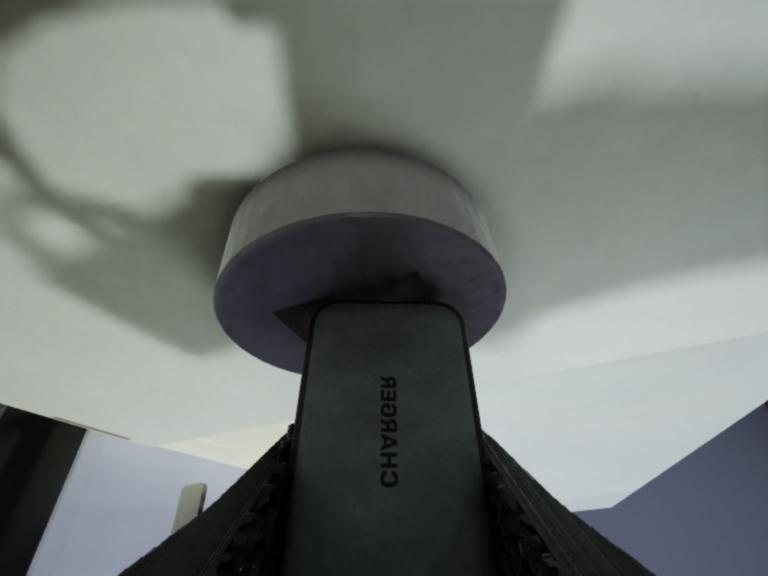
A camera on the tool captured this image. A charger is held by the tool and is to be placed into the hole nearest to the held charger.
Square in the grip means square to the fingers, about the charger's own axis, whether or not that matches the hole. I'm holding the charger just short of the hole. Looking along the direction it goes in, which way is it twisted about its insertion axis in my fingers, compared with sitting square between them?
Clockwise

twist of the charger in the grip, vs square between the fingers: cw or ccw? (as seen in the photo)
cw

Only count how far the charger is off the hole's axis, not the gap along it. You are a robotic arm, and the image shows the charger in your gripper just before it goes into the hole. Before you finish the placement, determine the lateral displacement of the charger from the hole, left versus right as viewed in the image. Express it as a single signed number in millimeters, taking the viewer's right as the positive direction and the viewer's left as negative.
+6.4 mm

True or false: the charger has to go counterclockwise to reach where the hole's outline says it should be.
True.

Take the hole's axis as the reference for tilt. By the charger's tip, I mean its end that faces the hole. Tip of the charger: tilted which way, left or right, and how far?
4° to the right

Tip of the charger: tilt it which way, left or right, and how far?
4° to the left
